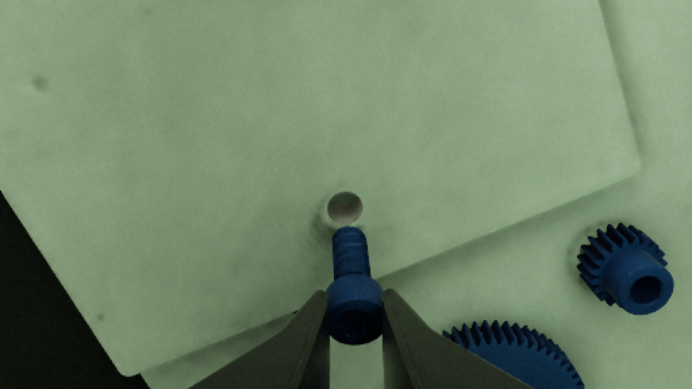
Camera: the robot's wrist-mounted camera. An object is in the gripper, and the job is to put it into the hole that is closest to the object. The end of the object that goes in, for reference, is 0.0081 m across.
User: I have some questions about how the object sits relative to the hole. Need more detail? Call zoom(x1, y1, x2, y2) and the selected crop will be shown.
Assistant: zoom(250, 160, 440, 350)
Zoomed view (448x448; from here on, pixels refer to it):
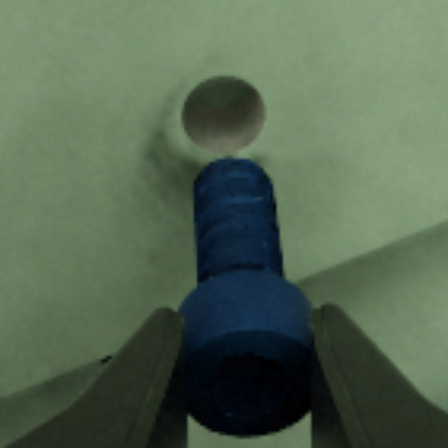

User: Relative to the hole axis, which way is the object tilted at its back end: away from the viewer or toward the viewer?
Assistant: Away

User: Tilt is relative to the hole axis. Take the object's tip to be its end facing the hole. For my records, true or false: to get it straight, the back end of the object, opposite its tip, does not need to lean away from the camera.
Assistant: True

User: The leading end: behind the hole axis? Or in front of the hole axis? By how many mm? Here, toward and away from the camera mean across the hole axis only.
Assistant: 2 mm behind

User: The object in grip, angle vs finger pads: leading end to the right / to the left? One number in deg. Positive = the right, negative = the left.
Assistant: -3

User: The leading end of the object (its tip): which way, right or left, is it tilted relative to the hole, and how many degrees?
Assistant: Right, 3°

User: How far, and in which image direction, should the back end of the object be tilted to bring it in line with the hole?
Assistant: 3° to the right

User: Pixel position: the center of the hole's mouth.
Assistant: [224, 116]

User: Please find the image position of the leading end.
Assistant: [233, 190]

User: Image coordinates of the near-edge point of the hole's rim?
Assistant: [217, 78]

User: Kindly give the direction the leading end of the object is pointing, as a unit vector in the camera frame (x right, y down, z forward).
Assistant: [-0.05, -0.54, 0.84]

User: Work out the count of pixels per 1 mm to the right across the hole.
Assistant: 9.2

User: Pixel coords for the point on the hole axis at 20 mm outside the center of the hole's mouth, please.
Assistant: [237, 192]

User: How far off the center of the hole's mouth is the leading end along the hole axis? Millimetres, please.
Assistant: 16 mm

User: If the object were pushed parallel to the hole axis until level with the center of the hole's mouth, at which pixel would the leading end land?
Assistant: [223, 129]
